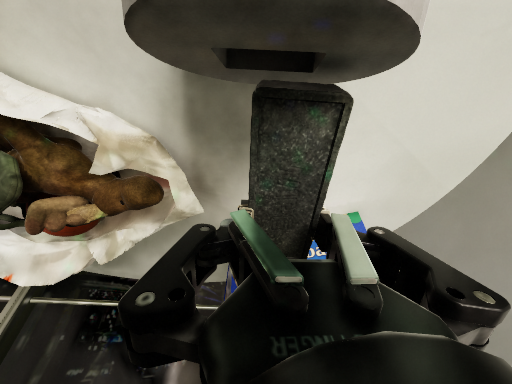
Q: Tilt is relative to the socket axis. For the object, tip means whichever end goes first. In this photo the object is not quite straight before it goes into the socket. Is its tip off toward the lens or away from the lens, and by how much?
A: Toward the lens, 18°

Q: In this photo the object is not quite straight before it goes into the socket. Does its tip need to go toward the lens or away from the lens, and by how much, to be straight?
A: Away from the lens, 18°

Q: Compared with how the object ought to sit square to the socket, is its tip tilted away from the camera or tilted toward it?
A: Toward it

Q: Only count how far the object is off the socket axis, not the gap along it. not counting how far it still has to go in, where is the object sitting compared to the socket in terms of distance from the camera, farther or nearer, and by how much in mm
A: farther, 3 mm

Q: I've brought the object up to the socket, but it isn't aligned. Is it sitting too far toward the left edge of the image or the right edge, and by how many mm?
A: The right edge, 18 mm

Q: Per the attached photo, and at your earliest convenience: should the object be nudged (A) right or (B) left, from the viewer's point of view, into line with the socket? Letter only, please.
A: B

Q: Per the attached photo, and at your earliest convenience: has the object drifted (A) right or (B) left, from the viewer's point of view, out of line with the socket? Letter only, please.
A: A
